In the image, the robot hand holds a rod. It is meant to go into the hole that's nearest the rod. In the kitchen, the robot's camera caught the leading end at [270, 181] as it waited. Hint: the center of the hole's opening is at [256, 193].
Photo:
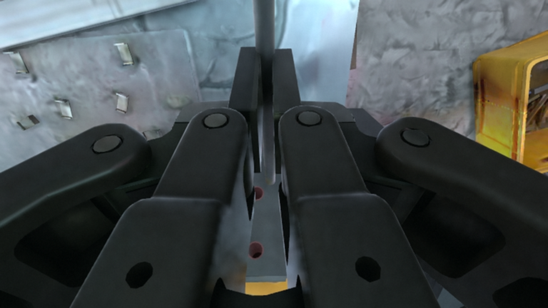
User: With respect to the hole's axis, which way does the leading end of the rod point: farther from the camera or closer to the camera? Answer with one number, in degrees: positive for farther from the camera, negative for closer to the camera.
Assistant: -1
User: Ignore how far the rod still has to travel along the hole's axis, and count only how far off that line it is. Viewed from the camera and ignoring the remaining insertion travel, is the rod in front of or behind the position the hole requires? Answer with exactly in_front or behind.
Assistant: behind
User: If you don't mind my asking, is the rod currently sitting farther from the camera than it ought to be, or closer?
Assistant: farther
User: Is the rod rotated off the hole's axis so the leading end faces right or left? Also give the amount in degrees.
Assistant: 0°
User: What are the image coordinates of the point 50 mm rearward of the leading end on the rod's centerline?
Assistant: [268, 129]
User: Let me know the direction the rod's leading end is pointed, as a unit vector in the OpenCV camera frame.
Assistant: [0.01, 0.56, 0.83]
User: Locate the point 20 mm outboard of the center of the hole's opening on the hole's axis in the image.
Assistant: [254, 179]
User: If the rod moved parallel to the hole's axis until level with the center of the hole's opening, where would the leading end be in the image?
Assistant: [270, 188]
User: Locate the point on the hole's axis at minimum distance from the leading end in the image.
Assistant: [255, 185]
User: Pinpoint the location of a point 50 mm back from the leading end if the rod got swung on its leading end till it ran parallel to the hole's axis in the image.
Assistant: [267, 130]
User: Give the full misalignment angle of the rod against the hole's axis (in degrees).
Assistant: 1°
